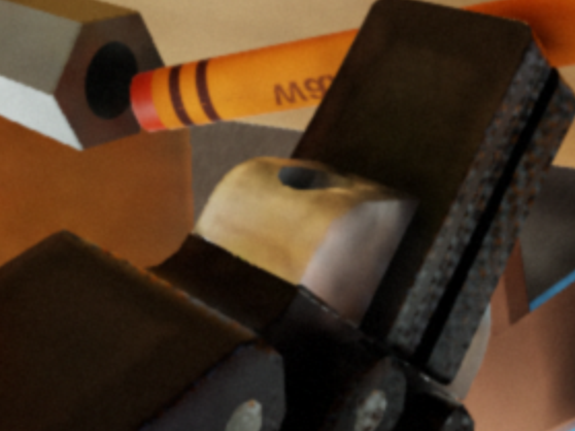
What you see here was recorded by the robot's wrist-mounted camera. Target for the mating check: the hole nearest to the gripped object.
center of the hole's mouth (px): (111, 80)
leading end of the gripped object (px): (141, 103)
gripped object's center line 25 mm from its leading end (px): (290, 76)
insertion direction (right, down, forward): [-0.66, -0.18, 0.73]
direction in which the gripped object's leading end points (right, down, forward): [-0.80, 0.19, 0.57]
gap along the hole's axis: 3 mm
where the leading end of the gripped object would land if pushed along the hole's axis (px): (126, 97)
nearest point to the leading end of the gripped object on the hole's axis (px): (126, 86)
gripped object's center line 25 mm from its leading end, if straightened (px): (269, 149)

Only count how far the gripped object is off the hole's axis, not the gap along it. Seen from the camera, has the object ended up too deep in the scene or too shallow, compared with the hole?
Too deep

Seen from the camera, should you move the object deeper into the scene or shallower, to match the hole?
Shallower

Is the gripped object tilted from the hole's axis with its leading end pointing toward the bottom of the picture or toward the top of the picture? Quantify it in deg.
down, 24°

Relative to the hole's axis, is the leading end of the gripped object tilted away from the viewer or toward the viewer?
toward

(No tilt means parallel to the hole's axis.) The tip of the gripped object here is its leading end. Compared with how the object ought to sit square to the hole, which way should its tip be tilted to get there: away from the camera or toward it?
Away from the camera
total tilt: 25°
